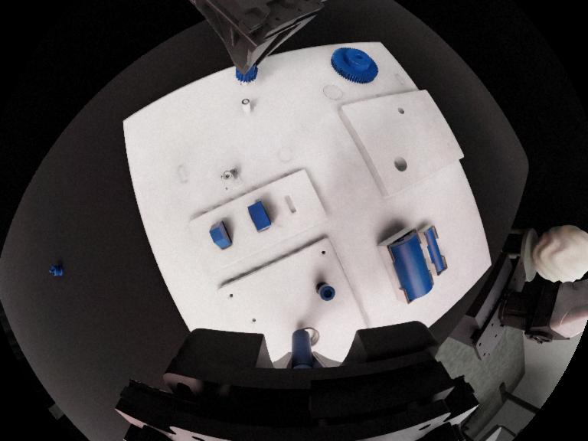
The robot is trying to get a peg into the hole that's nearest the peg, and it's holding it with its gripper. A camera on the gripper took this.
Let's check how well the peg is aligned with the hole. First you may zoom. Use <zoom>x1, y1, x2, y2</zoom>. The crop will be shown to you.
<zoom>250, 290, 350, 390</zoom>
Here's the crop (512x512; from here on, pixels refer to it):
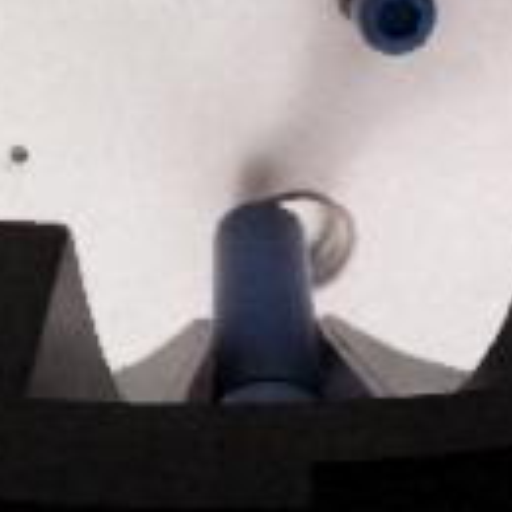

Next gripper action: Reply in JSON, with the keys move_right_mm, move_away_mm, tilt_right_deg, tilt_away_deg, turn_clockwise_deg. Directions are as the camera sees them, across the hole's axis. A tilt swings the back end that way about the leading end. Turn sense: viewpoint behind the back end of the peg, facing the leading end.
{"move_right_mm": 5.7, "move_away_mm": 8.9, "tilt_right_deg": 8, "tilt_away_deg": -3, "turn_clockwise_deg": 0}

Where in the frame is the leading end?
(259, 238)

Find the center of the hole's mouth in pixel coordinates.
(297, 244)

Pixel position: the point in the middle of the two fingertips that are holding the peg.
(260, 338)

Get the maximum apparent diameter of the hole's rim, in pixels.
103 px

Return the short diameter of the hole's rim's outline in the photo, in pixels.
87 px

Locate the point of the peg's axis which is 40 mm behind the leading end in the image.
(266, 381)

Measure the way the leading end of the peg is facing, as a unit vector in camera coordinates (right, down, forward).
[0.01, -0.01, 1.00]

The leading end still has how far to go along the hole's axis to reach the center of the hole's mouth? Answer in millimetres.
10 mm

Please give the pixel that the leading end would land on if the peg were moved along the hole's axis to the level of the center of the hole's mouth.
(251, 215)

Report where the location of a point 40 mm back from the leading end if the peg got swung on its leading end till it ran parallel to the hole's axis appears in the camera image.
(302, 356)
